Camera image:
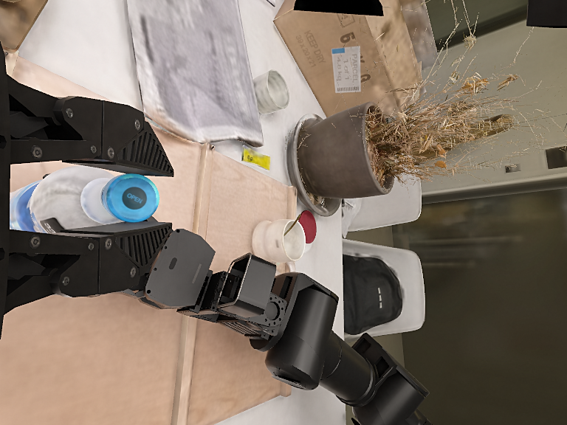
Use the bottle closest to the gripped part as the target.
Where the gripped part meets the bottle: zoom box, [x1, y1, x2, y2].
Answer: [50, 150, 150, 250]
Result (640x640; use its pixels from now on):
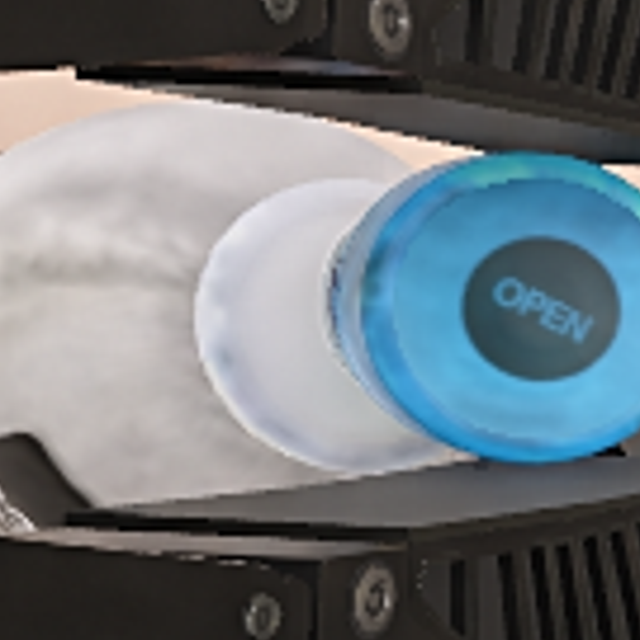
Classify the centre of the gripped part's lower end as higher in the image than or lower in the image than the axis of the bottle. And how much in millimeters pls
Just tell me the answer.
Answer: lower, 1.4 mm
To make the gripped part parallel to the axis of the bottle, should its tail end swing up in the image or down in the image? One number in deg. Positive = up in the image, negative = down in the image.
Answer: 4
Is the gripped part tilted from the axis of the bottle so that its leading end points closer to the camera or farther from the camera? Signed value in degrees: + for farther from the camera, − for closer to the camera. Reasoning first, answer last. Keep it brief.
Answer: Leading end at (506, 304)
10 mm back along its center line: (527, 307)
If it were straight, that would be at (559, 291)
The difference has a component of 32.1 px closer to the camera
At about 9.56 px/mm, that's 32.1 / 9.56 = 3.4 mm
Its tail end leans asin(3.4 / 10) = 20° that way, so its leading end points farther from the camera
Final answer: 20
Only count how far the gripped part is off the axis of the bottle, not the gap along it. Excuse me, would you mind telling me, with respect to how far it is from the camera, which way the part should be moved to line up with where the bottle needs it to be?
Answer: Farther from the camera
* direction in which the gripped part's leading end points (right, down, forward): [-0.60, -0.06, 0.79]
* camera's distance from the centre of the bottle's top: 24.1 cm
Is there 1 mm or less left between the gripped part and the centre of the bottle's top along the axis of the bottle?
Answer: no
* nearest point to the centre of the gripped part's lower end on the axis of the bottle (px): (513, 288)
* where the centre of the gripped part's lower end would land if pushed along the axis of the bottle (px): (428, 324)
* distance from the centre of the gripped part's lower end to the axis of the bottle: 1.9 mm
